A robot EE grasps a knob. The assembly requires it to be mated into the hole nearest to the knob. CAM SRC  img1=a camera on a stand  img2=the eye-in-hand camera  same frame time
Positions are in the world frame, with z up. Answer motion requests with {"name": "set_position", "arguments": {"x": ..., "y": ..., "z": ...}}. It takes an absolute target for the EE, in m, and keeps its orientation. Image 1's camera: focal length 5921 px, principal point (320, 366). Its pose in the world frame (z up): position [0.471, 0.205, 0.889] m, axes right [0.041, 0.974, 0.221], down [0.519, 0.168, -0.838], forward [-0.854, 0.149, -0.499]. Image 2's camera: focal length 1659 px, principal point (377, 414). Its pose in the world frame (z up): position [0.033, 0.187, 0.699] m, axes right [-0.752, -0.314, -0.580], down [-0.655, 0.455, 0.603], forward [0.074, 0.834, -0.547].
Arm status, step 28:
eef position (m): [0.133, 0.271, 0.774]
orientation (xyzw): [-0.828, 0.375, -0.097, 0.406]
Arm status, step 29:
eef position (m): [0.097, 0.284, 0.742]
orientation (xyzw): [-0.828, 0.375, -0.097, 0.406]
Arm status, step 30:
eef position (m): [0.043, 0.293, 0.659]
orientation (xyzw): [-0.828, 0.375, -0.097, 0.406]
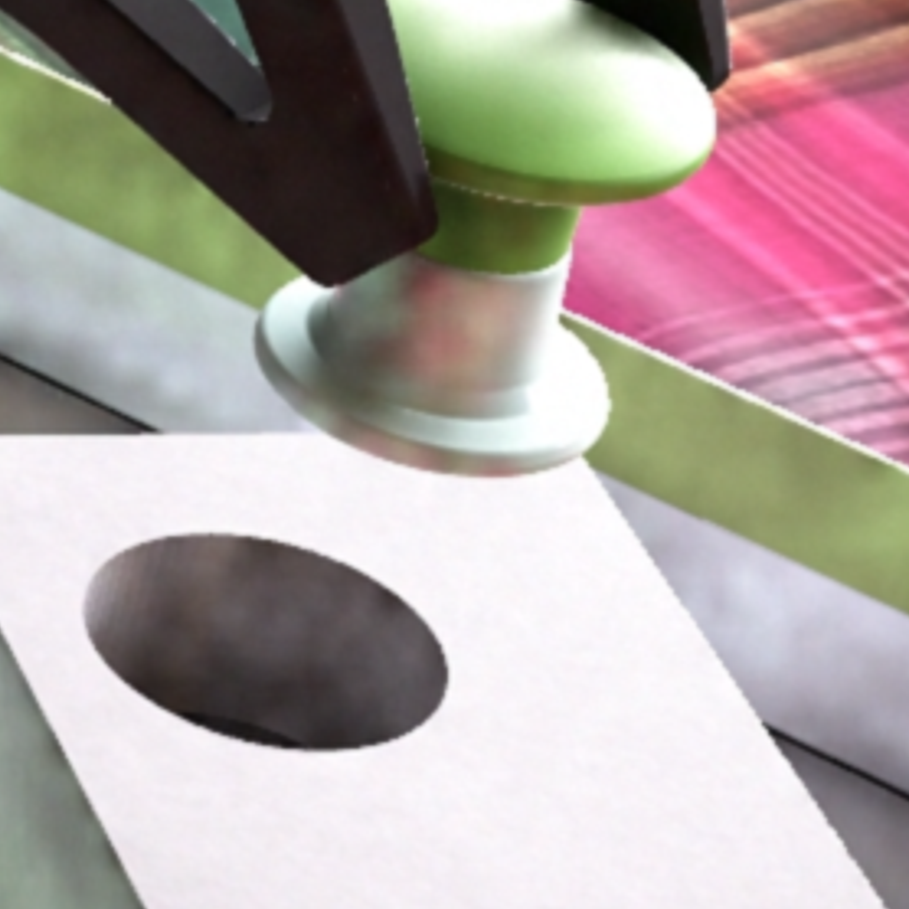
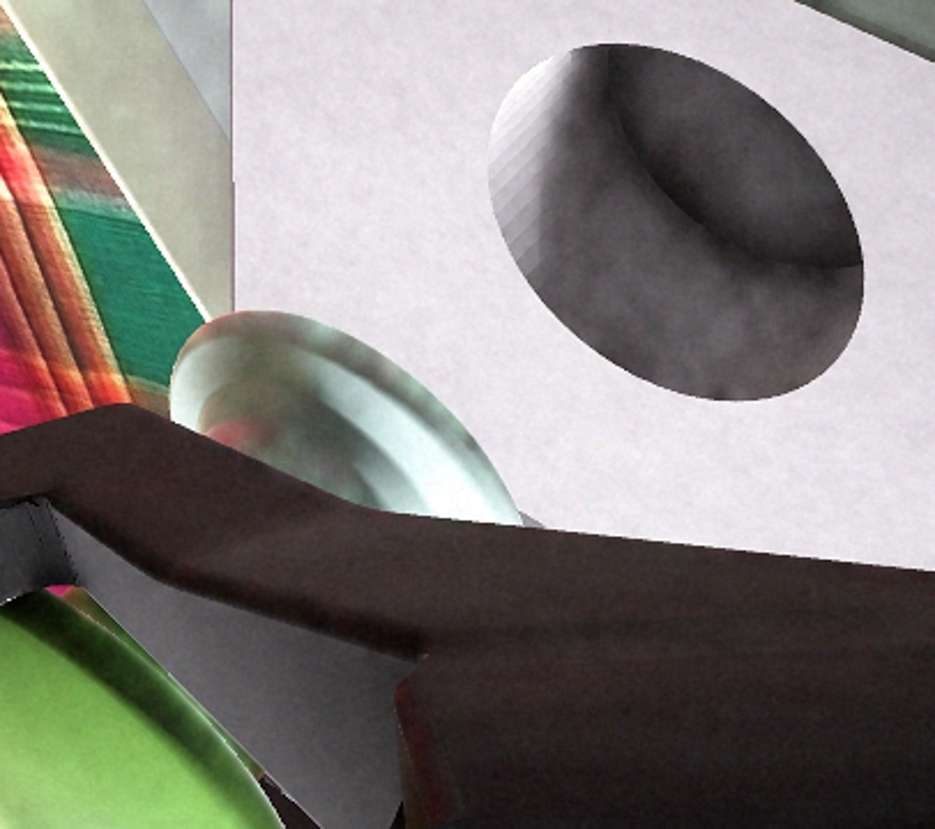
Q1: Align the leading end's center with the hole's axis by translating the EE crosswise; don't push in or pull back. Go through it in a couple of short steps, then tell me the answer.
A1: Now at [0.043, 0.293, 0.659]
Move by [-0.005, -0.007, 0.000]
x: 0.043 - 0.005 = 0.038
y: 0.293 - 0.007 = 0.286
z: 0.659 + 0.000 = 0.659
=> {"name": "set_position", "arguments": {"x": 0.038, "y": 0.286, "z": 0.659}}
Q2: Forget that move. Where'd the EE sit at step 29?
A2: [0.097, 0.284, 0.742]
